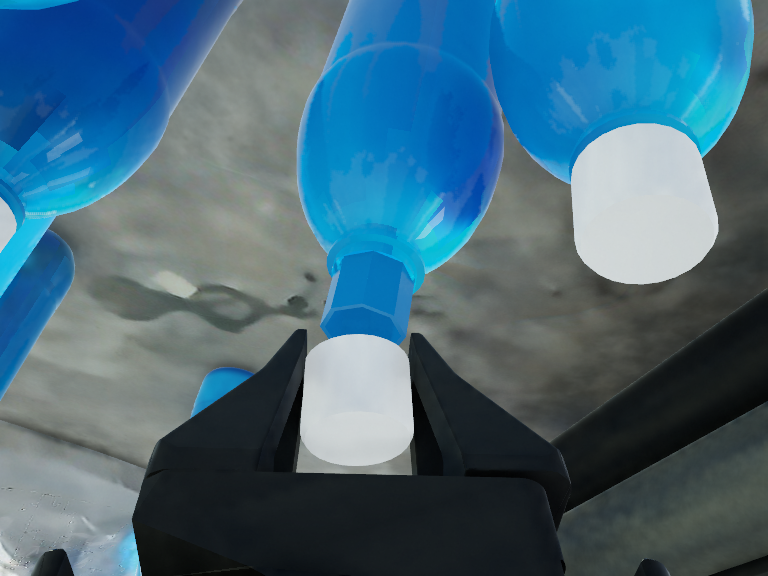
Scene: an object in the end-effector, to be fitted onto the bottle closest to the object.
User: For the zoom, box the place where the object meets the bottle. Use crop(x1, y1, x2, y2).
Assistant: crop(220, 260, 460, 500)
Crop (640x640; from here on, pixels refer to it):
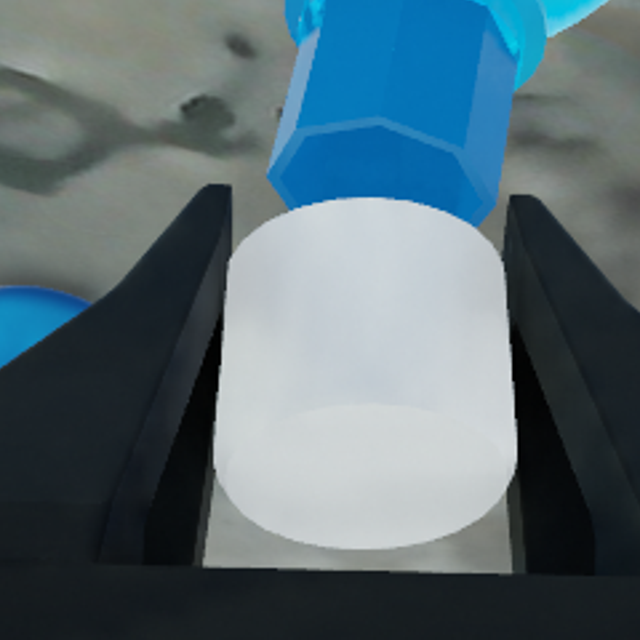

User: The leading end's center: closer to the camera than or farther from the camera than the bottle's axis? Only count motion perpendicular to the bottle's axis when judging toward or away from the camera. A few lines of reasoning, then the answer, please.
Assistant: Leading end at [365, 286], bottle at [380, 190]
Gap along the axis ≈ 8.3 mm
Pushed straight on, it lands at [377, 225]
Its miss has a component of 34.6 px farther from the camera
Scale that way ≈ 5.31 px/mm
Offset = 34.6 / 5.31 = 6.5 mm
Final answer: farther

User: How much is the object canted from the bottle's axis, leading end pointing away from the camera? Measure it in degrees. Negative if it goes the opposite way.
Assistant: +3

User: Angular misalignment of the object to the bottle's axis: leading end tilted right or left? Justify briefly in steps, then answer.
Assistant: Leading end at [365, 286]
20 mm back along its center line: [366, 445]
If it were straight, that would be at [332, 447]
The difference has a component of 33.1 px right
At about 9.8 px/mm, that's 33.1 / 9.8 = 3.4 mm
Its tail end leans asin(3.4 / 20) = 10° that way, so its leading end points left
Final answer: left
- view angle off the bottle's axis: 53°
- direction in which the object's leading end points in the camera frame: [-0.03, -0.73, 0.68]
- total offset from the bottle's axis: 6.5 mm
